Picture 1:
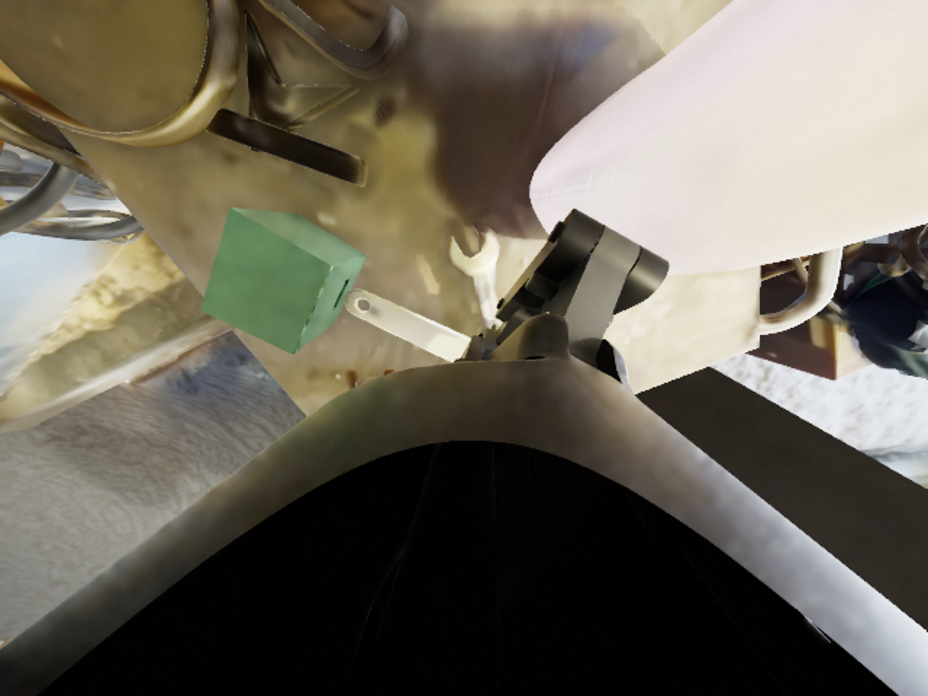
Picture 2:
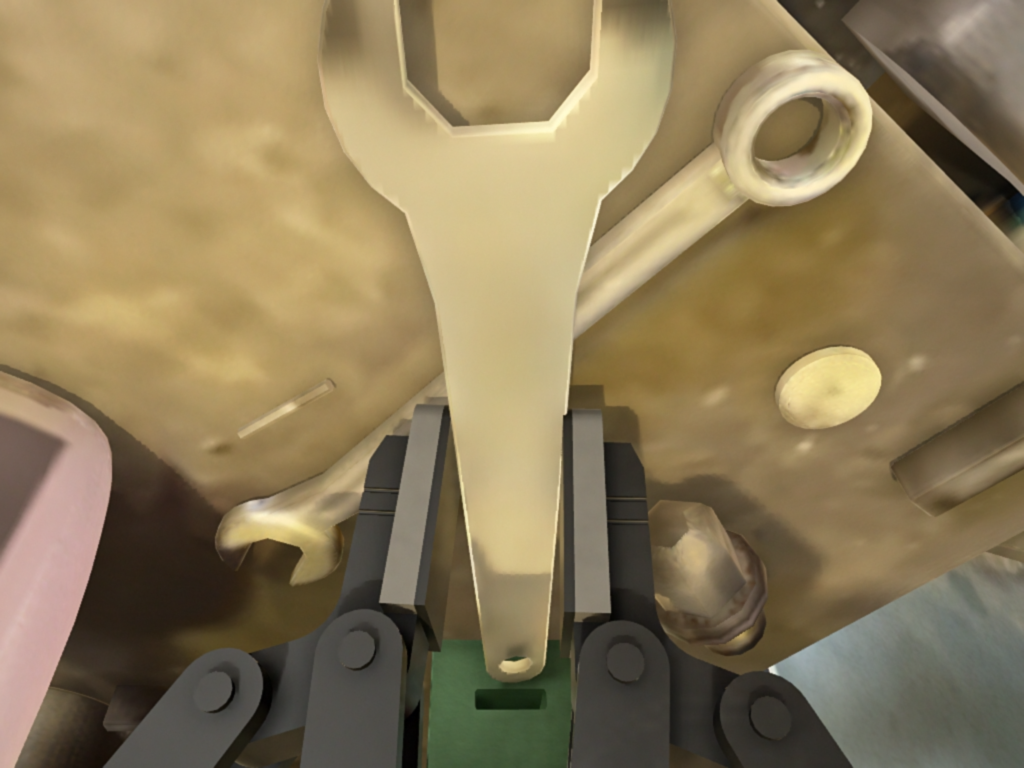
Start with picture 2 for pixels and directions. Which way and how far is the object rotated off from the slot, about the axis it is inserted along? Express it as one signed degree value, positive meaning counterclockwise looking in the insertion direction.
+4°
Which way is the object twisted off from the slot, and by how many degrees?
Counterclockwise, 4°
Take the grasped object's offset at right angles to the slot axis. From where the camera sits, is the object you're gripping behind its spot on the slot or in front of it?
Behind
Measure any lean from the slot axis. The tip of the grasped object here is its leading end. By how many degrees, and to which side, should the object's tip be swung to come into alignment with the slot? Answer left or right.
4 degrees, left
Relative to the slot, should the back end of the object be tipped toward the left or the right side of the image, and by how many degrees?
Toward the right side, 4 degrees
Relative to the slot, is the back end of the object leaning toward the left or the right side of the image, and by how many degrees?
Toward the left side, 4 degrees
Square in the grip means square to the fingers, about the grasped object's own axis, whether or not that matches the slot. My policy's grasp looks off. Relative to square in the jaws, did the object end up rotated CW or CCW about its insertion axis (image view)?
CCW
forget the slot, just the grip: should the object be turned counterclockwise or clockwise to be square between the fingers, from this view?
clockwise
